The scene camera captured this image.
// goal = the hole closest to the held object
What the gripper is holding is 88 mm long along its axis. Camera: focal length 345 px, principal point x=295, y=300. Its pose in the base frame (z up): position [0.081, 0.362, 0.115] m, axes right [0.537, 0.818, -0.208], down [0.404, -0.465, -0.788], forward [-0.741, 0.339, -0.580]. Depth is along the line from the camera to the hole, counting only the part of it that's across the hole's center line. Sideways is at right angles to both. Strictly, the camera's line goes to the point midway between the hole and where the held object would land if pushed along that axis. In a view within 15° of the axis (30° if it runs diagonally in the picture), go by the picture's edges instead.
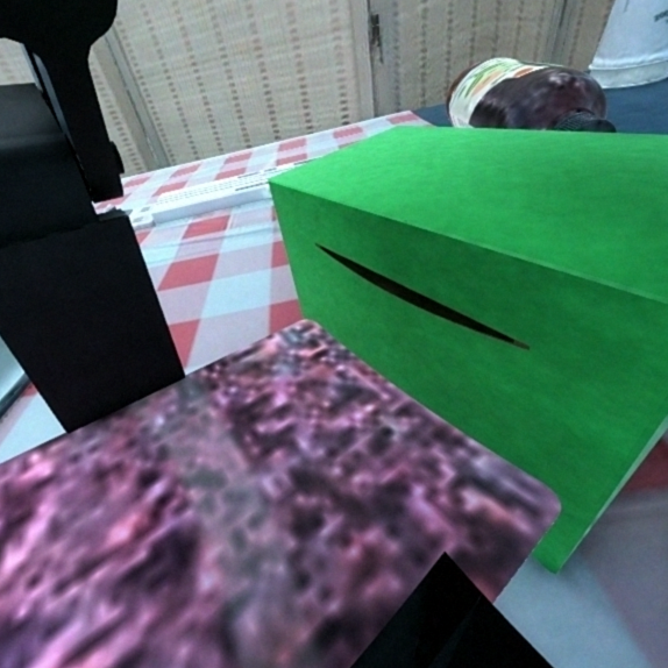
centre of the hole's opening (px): x=392, y=287
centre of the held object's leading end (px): x=398, y=384
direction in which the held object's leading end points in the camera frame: [0.82, -0.37, 0.44]
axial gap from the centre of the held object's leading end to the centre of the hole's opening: 17.4 mm
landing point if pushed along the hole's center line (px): x=458, y=338
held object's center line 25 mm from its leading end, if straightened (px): x=291, y=466
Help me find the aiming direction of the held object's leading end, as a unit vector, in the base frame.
[-0.04, 0.99, -0.14]
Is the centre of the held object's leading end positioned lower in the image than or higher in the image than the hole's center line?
lower
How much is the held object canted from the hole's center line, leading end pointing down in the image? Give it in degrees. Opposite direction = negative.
3
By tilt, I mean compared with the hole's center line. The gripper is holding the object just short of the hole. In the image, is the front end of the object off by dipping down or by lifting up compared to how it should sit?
down
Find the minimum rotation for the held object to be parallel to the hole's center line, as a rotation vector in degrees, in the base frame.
[8, 0, -2]
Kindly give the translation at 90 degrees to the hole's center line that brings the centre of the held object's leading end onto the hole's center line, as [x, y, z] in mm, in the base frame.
[-18.3, 0.0, 4.8]
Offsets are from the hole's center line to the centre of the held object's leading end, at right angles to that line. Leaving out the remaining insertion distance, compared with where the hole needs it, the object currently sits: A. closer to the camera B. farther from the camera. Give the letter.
A
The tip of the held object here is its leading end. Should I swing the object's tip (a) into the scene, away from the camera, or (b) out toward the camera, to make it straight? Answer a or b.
b
